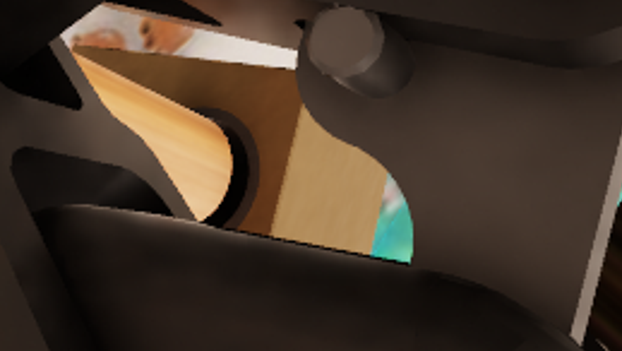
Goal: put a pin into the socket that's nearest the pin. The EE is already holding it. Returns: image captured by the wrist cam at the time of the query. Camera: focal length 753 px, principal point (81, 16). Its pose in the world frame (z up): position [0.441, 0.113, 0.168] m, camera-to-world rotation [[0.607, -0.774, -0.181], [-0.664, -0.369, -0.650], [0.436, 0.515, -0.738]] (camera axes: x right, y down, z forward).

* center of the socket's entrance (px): (195, 175)
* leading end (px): (187, 170)
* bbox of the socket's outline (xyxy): [147, 118, 248, 238]
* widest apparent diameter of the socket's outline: 122 px
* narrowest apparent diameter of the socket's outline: 98 px
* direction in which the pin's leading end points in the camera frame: [0.69, 0.37, 0.62]
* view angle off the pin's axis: 39.7°
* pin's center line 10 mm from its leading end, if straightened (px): (162, 160)
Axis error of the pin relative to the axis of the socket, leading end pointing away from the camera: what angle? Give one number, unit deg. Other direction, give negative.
-2.4
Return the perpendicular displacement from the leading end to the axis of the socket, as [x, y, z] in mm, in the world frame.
[-0.3, 0.0, 0.3]
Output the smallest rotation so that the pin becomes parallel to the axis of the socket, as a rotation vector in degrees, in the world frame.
[2, 0, -1]
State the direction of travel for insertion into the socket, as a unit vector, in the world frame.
[0.00, -1.00, 0.00]
